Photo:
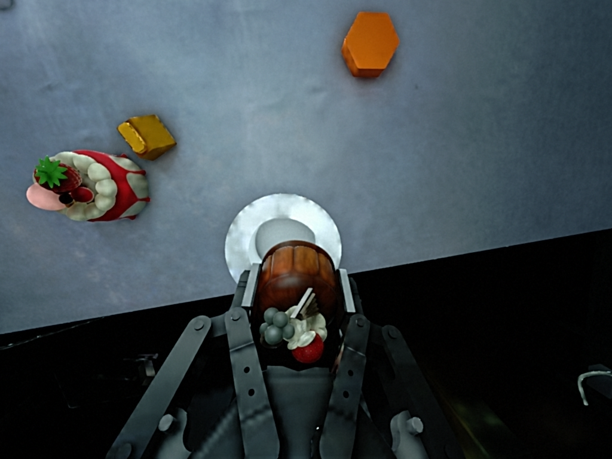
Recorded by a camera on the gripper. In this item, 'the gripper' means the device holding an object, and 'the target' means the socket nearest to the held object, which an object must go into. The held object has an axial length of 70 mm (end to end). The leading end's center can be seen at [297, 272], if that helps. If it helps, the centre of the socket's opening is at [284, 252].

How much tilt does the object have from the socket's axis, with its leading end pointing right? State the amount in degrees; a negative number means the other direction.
3
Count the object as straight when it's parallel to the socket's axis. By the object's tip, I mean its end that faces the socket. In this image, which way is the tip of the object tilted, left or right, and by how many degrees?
Right, 3 degrees
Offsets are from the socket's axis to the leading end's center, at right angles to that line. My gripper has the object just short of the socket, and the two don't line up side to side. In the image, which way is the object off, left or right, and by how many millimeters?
Right, 12.2 mm
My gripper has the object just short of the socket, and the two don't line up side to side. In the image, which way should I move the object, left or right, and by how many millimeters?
Left, 12.2 mm
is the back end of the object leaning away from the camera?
yes
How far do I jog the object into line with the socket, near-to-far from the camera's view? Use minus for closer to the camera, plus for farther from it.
-12.1 mm
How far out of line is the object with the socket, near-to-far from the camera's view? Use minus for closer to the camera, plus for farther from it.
+12.1 mm
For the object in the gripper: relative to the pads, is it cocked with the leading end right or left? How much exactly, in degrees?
right, 2°
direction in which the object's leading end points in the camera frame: [-0.01, -0.38, 0.92]
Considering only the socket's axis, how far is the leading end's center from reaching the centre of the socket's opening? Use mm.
Hard to tell at this size: probably 11 to 31 mm. A closer look would settle it.
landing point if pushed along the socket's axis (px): [297, 265]
